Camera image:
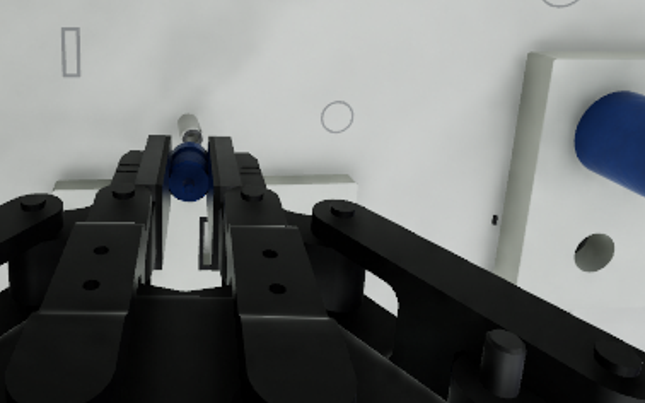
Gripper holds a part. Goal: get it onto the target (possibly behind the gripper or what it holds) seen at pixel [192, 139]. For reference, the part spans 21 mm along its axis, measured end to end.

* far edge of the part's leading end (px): [194, 178]
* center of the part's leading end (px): [189, 160]
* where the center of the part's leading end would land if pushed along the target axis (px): [184, 139]
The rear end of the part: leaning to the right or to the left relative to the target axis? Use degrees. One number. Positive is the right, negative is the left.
-6
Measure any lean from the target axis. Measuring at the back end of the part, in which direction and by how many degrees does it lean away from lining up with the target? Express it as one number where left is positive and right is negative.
+6°
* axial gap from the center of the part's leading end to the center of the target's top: 18 mm
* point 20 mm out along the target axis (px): [199, 161]
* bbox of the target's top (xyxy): [180, 127, 204, 150]
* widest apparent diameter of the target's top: 23 px
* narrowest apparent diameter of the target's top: 22 px
